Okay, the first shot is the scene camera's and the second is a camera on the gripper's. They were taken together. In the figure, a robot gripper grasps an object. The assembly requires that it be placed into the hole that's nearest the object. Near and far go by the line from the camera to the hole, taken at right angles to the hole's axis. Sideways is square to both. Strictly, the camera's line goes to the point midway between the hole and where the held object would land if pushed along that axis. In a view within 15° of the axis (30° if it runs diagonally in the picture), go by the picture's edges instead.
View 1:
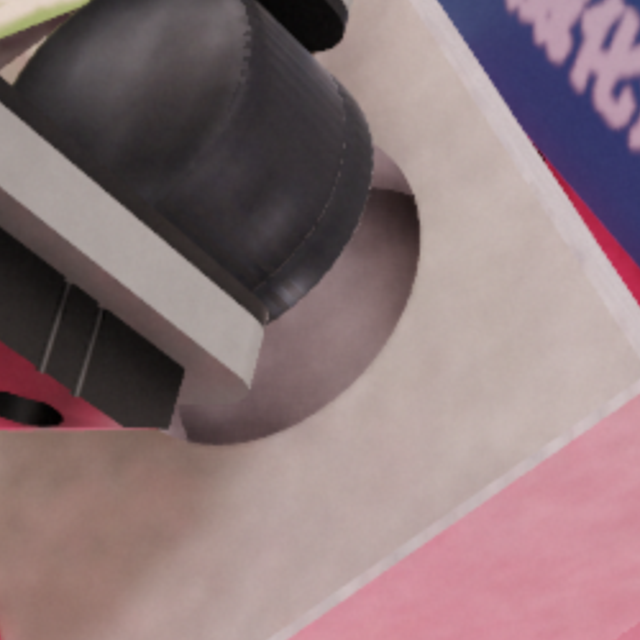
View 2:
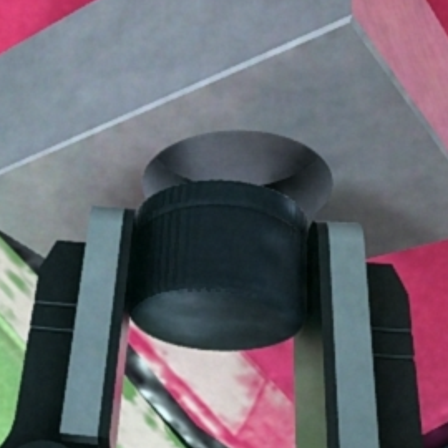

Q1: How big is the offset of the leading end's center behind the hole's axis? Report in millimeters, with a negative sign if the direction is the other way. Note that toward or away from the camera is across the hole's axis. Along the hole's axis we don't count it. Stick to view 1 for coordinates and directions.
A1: 0.0
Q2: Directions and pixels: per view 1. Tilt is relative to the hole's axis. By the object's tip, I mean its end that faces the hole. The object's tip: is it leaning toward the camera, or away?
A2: toward
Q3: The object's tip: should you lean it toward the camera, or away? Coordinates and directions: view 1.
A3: away
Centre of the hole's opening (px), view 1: (261, 280)
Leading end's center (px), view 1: (238, 210)
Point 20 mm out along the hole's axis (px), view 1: (136, 167)
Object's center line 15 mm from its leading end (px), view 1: (135, 119)
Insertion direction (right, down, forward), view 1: [0.43, 0.52, 0.74]
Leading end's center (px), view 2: (220, 222)
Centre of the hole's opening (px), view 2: (235, 188)
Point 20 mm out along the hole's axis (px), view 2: (233, 292)
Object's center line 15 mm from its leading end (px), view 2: (216, 306)
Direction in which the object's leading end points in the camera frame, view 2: [0.10, -0.90, 0.42]
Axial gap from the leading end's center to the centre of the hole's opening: 8.1 mm
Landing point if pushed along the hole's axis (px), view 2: (221, 181)
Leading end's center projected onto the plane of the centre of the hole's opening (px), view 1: (285, 254)
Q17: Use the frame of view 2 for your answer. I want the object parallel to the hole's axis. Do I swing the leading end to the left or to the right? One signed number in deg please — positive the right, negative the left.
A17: -0.4
